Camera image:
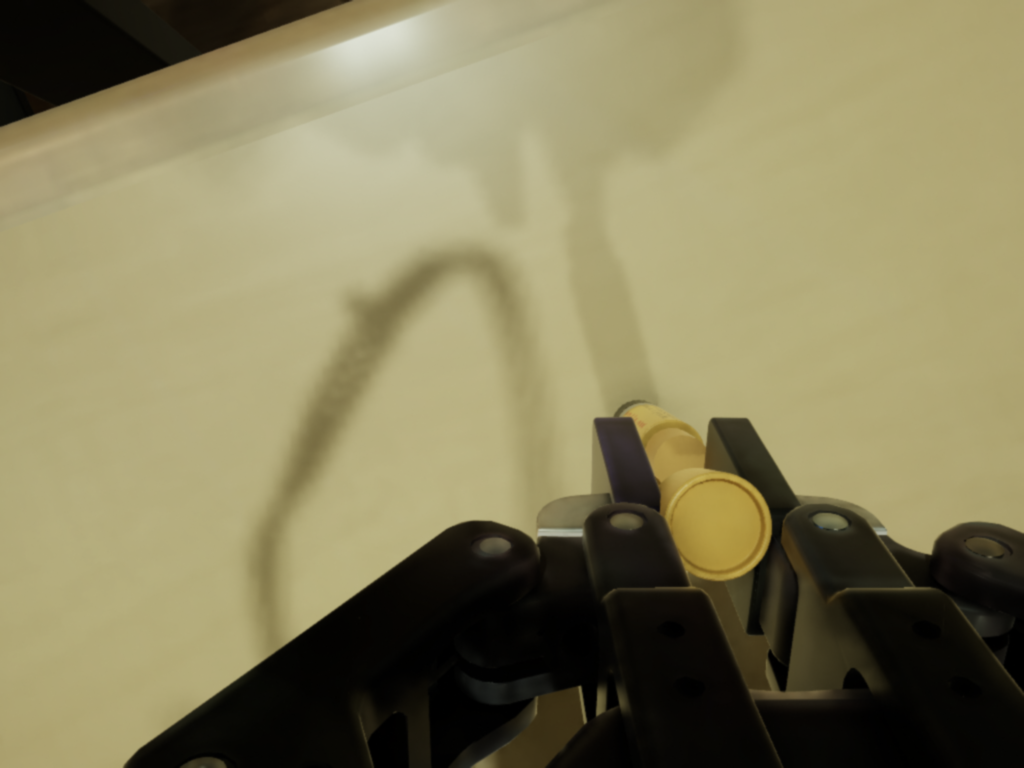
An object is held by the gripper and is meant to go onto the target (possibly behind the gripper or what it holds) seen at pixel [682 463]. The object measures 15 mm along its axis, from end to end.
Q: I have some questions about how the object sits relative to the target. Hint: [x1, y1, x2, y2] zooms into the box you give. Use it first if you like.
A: [550, 410, 760, 620]
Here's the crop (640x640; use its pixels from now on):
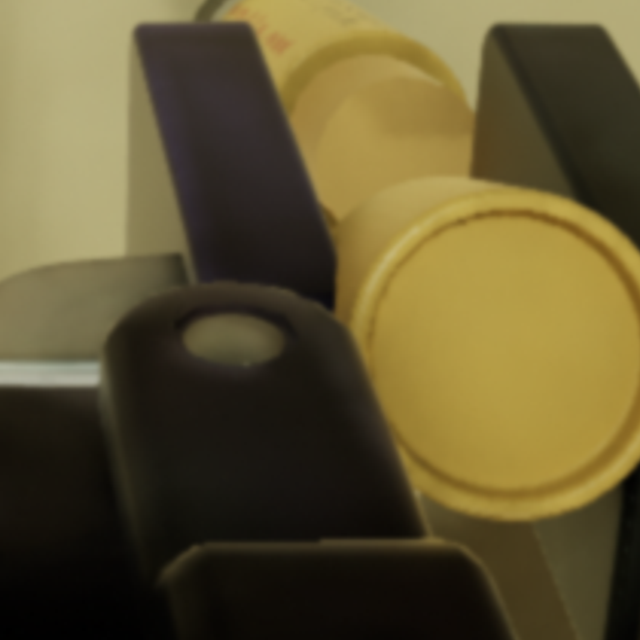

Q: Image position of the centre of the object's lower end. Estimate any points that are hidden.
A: (445, 325)

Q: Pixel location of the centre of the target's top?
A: (403, 163)

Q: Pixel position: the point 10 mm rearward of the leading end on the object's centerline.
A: (488, 344)

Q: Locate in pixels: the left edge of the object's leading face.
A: (296, 325)

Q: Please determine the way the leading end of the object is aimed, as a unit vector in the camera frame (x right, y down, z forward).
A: [-0.01, 0.05, 1.00]

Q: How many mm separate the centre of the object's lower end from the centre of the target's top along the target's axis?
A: Can't tell exactly from nearly end-on: probably 36 to 56 mm. A side view would settle it.

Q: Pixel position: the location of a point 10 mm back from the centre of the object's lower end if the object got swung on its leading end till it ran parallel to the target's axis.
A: (487, 369)

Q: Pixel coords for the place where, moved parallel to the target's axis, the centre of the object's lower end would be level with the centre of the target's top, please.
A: (317, 190)

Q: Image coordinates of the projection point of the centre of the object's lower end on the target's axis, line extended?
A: (556, 290)

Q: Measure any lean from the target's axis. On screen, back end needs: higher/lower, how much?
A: Lower, 7°

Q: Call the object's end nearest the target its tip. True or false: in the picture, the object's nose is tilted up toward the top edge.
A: False

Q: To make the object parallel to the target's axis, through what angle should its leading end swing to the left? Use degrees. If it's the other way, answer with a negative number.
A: 0

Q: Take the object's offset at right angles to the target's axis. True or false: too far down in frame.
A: True

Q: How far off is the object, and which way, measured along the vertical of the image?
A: 1.8 mm toward the bottom

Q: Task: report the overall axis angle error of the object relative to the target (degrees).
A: 7°
